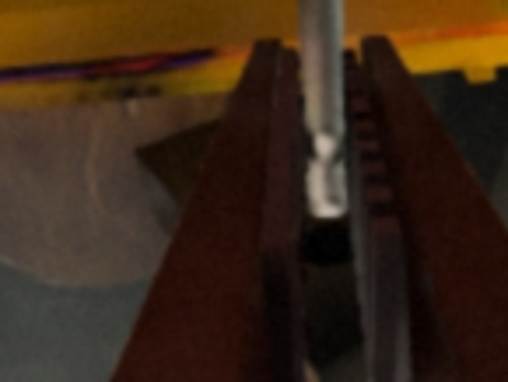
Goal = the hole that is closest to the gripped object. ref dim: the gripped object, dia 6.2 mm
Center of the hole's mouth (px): (327, 244)
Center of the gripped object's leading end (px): (327, 209)
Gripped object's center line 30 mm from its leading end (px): (320, 15)
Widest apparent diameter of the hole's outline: 62 px
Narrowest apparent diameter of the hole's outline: 42 px
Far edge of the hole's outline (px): (325, 224)
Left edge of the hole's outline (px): (296, 248)
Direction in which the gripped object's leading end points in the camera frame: [0.04, 0.96, 0.27]
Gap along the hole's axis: 7.2 mm
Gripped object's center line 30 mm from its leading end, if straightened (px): (306, 24)
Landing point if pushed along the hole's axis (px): (331, 245)
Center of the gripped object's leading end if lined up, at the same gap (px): (323, 209)

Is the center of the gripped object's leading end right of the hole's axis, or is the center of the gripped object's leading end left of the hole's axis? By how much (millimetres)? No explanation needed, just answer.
Right, 0.6 mm

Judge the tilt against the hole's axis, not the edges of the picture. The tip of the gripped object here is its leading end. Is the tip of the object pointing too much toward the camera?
Yes

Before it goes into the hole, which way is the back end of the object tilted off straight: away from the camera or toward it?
The back end is tilted 11° away from the camera.

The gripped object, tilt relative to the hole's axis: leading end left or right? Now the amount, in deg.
Left, 4°

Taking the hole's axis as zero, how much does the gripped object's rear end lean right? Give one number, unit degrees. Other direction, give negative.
+4
